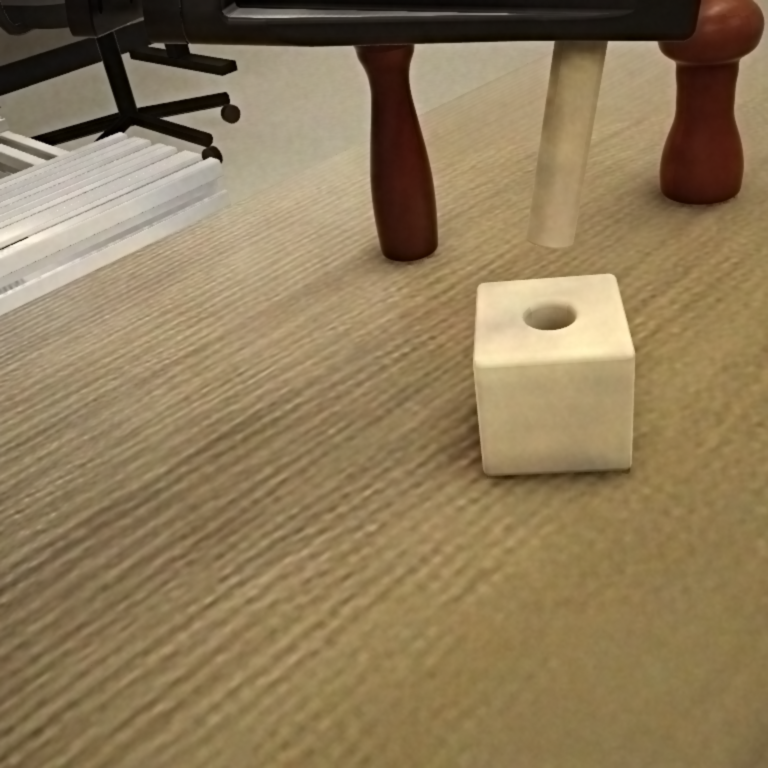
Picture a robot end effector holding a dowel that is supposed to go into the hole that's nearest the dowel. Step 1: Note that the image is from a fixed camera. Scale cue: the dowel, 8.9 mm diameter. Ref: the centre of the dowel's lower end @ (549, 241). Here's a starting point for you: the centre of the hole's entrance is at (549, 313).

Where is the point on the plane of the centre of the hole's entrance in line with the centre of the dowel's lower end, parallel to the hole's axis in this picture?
(551, 303)
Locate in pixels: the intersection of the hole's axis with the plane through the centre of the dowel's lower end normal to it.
(547, 251)
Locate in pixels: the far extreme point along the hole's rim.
(549, 300)
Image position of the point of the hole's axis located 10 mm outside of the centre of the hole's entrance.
(548, 268)
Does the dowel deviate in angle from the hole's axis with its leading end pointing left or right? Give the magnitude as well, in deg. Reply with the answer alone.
10° left
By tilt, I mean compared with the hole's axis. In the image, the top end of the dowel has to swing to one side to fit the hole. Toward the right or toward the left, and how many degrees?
Toward the left, 10°
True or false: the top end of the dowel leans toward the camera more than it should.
False
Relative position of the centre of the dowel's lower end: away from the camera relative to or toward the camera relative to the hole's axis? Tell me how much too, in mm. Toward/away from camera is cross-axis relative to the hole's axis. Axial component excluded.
4.1 mm away
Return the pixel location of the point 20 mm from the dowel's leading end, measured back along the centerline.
(566, 134)
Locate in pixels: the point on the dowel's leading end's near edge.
(550, 248)
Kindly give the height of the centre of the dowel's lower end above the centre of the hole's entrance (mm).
13.5
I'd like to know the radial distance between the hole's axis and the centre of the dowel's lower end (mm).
4.1
